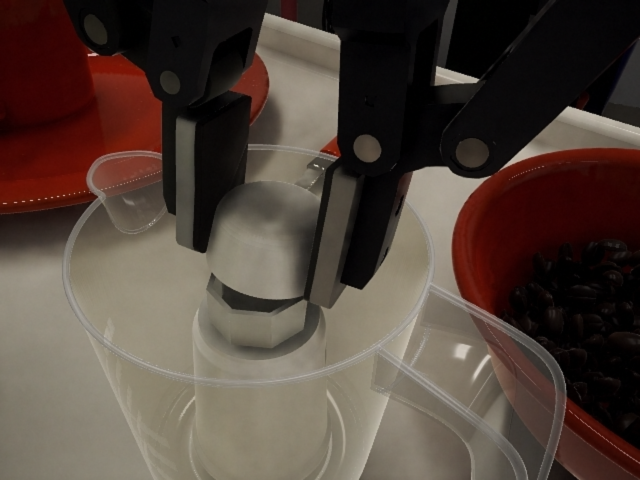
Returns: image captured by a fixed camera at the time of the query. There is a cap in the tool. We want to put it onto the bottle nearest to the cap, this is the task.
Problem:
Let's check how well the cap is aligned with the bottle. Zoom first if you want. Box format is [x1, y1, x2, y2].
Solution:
[150, 130, 360, 340]
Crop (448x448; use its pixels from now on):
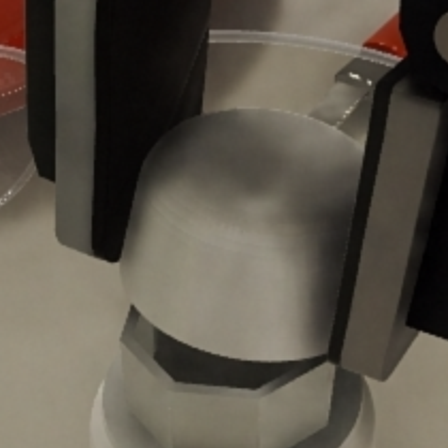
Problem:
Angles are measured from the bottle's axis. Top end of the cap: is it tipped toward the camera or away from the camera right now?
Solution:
away
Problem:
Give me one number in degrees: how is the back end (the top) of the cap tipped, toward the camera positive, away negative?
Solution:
-3°
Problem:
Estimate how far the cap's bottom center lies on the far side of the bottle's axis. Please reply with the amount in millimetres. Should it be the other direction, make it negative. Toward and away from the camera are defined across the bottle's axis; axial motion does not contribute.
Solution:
5.4
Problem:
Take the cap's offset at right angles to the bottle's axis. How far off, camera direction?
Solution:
5.4 mm too far from the camera.
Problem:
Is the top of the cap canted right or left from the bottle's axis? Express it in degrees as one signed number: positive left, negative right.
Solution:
-7
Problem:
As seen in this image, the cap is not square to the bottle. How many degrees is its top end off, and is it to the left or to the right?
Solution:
7 degrees, to the right
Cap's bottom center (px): [254, 271]
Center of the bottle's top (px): [231, 319]
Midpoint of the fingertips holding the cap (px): [248, 278]
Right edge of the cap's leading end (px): [385, 281]
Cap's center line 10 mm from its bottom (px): [264, 203]
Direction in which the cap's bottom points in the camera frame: [-0.16, 0.80, 0.57]
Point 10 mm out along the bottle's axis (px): [229, 255]
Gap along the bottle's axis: 2.7 mm
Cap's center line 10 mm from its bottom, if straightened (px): [254, 206]
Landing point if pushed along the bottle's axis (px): [255, 288]
